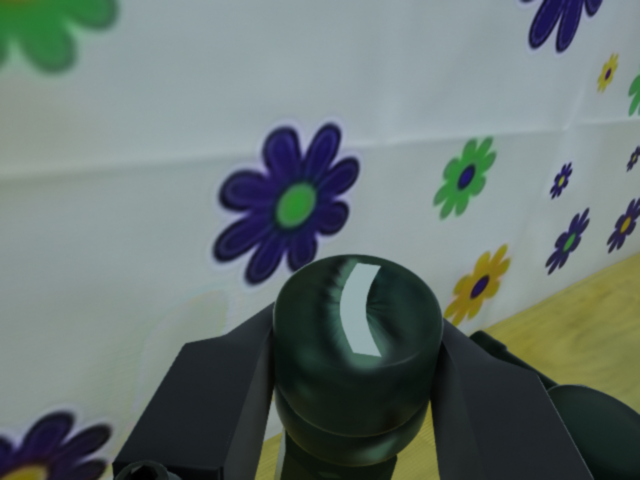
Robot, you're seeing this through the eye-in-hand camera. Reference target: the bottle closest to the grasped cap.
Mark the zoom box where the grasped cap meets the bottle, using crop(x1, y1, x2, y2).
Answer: crop(200, 200, 480, 480)
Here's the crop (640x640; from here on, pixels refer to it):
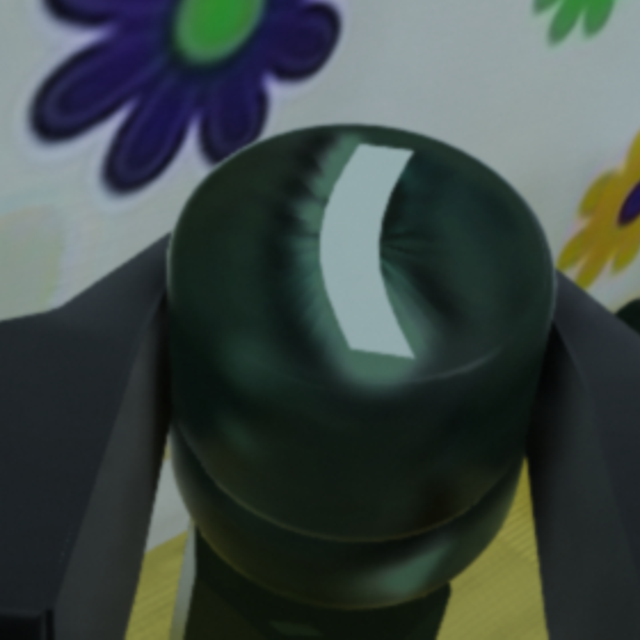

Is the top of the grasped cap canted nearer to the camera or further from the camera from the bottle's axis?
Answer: nearer

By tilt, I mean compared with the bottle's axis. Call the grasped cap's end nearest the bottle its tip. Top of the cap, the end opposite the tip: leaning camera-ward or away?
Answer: Camera-ward

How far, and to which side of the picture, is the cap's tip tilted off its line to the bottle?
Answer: 5° to the right

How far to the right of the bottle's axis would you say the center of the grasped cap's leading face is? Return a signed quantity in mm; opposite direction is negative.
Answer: 0.2
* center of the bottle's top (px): (319, 539)
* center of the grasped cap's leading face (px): (342, 455)
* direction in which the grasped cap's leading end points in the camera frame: [-0.02, 0.78, 0.63]
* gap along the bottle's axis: 11.5 mm
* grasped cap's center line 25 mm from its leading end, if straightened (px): (397, 233)
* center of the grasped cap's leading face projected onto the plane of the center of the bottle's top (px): (320, 542)
